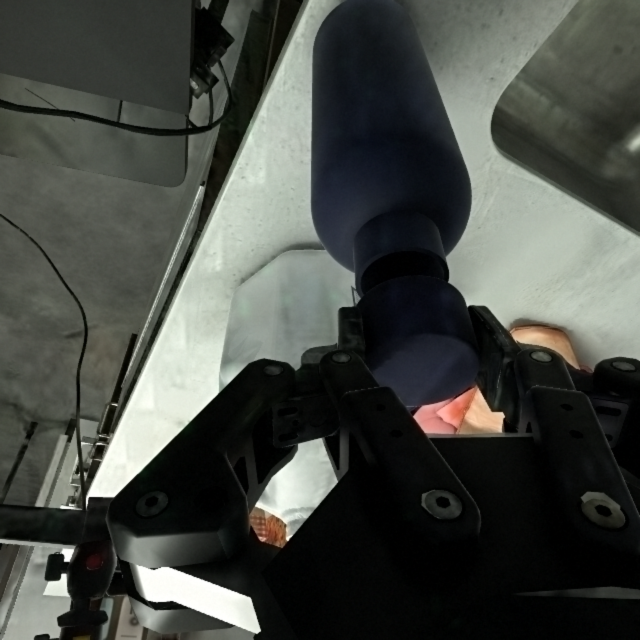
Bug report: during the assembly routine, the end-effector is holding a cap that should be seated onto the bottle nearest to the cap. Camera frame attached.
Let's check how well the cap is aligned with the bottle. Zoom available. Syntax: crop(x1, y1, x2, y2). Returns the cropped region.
crop(290, 220, 510, 440)
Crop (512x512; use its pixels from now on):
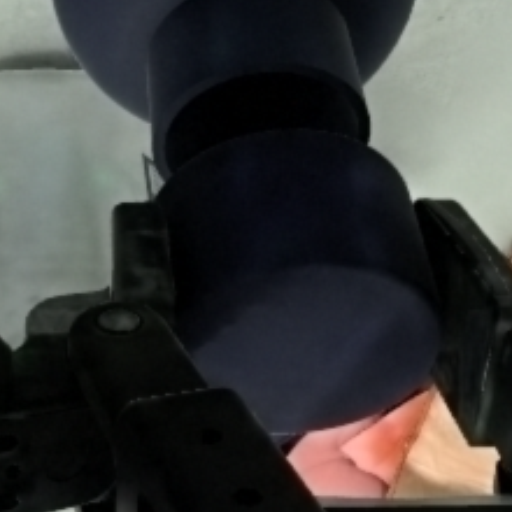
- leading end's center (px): (276, 222)
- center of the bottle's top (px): (260, 143)
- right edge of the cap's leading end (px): (410, 201)
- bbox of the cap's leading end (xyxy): [146, 125, 409, 304]
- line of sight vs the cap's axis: 48 degrees
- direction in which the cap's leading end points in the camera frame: [0.01, -0.74, 0.68]
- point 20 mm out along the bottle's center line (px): (275, 236)
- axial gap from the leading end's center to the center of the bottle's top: 14.2 mm
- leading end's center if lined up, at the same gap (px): (270, 207)
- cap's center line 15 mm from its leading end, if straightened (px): (288, 297)
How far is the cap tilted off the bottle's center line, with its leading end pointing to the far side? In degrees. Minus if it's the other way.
4
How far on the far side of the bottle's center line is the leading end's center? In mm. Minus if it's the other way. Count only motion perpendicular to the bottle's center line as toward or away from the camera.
4.0
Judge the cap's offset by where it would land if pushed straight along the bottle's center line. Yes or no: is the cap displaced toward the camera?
No
